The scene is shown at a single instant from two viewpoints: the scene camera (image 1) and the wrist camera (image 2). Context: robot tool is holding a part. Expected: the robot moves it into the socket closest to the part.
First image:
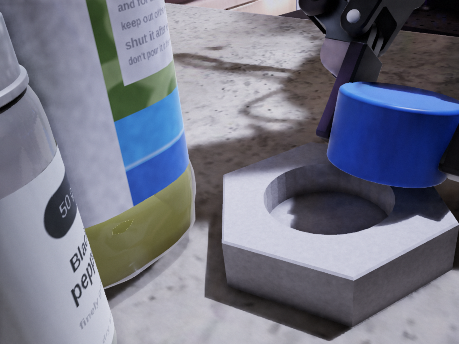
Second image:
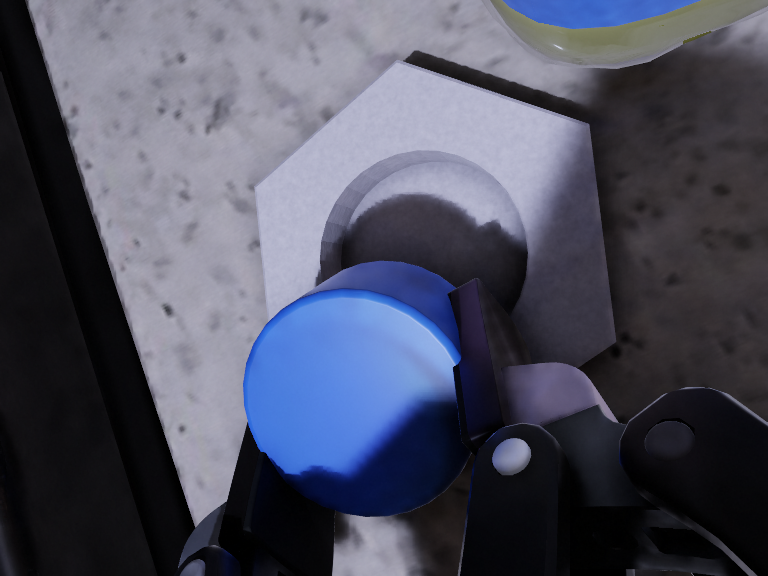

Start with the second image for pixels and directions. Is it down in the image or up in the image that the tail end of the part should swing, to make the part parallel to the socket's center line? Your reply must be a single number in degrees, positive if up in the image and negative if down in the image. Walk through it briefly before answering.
Leading end at [391, 358]
20 mm back along its center line: [364, 395]
If it were straight, that would be at [357, 369]
The difference has a component of 27.1 px down in the image
At about 5.62 px/mm, that's 27.1 / 5.62 = 4.8 mm
Its tail end leans asin(4.8 / 20) = 14° that way, so its leading end points up in the image
=> 14
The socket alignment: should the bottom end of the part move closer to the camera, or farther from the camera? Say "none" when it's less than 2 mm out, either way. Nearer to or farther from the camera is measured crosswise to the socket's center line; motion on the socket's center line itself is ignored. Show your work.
The second image: leading end at [391, 358], socket at [418, 256]
The first image: leading end at [384, 165], socket at [327, 195]
Let g be the gap along the axis, d the offset away from the second image's camera, and s the offset downward in the second image
s ≈ 21.1 mm
In the second image it looks 1.2 mm out along the axis: 0.26 g + 0.92 d - 0.28 s = 1.2
In the first image it looks 10.9 mm out along the axis: 0.84 g - 0.44 d + 0.33 s = 10.9
Solving: g = 7.6 mm, d = 5.6 mm
=> Closer
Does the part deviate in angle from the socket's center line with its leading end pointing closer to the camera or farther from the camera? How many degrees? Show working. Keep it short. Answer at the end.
Leading end at [391, 358]
20 mm back along its center line: [364, 395]
If it were straight, that would be at [357, 369]
The difference has a component of 3.8 px closer to the camera
At about 5.25 px/mm, that's 3.8 / 5.25 = 0.7 mm
Its tail end leans asin(0.7 / 20) = 2° that way, so its leading end points farther from the camera
=> Farther, 2 degrees
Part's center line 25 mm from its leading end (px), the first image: [400, 97]
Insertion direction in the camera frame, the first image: [0.10, 0.86, 0.50]
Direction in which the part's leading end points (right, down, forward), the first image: [-0.10, 0.92, 0.37]
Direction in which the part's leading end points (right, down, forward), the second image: [0.25, -0.23, 0.94]
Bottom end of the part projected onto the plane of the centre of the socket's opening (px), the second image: [401, 355]
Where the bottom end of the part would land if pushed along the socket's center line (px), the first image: [383, 183]
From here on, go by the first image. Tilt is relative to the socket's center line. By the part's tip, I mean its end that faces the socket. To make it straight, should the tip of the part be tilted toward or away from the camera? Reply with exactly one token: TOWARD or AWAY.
AWAY
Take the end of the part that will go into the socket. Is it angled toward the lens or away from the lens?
Toward the lens
